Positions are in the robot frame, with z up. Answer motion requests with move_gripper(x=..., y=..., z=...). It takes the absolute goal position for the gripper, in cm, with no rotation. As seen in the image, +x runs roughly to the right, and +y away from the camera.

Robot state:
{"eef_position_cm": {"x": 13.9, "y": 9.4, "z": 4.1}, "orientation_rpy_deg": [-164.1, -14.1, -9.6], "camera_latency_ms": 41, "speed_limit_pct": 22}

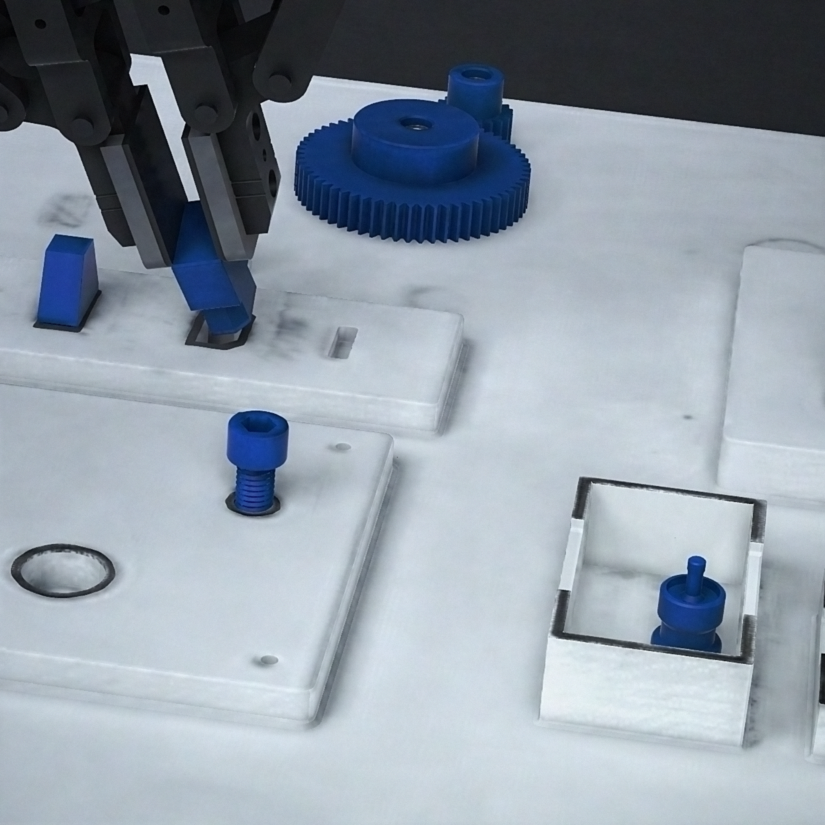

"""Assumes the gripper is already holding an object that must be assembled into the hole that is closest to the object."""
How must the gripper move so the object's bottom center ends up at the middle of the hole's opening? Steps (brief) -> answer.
Now at {"x": 13.9, "y": 9.4, "z": 4.1}
Move by {"x": -0.3, "y": 0.3, "z": -0.7}
x: 13.9 - 0.3 = 13.6
y: 9.4 + 0.3 = 9.7
z: 4.1 - 0.7 = 3.4
Final answer: move_gripper(x=13.6, y=9.7, z=3.4)
